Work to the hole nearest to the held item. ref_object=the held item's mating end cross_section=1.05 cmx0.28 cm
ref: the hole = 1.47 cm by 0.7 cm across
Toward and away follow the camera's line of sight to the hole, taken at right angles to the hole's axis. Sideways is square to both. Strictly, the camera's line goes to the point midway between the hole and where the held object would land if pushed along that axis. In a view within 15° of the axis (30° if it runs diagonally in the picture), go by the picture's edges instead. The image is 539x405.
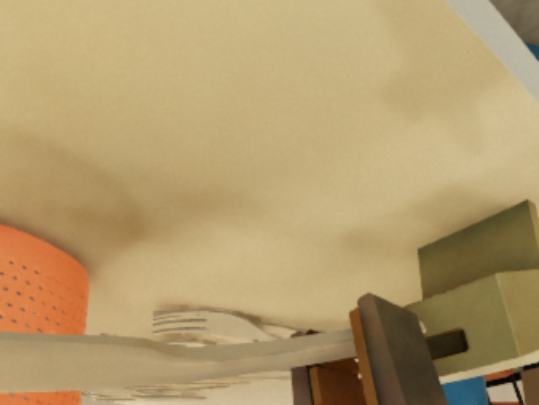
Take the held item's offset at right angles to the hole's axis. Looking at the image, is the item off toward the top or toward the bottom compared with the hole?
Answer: It's off toward the top of the image.
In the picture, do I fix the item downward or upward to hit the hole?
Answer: Fix it downward in the picture.
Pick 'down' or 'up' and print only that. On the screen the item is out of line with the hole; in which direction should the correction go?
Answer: down
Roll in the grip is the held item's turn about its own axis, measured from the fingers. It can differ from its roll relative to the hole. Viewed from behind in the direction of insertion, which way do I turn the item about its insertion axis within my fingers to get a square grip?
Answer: Clockwise
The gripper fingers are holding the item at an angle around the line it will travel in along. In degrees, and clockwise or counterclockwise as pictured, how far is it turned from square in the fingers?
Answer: 8 degrees, counterclockwise
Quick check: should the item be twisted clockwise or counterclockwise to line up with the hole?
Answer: clockwise
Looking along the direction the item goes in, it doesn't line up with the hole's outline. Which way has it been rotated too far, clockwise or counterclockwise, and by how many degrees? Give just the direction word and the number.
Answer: counterclockwise 18
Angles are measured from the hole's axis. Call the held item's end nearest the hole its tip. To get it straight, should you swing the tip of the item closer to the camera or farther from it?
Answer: closer
